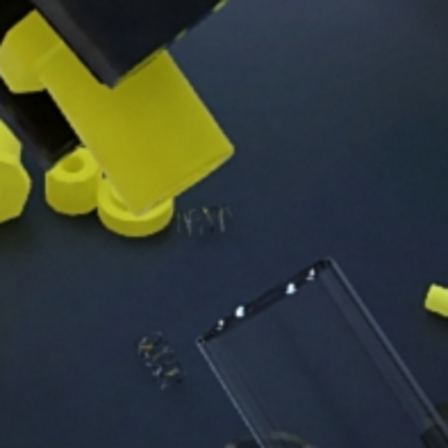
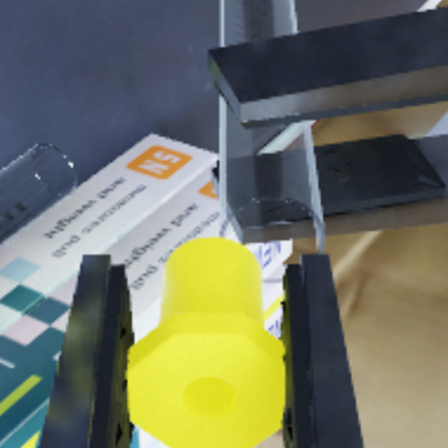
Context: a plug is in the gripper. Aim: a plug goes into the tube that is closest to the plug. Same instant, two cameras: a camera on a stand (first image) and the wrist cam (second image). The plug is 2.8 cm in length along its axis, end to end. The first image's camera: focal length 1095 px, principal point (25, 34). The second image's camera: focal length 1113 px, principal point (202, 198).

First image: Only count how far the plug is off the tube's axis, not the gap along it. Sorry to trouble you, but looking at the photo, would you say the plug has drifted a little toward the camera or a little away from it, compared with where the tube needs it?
away
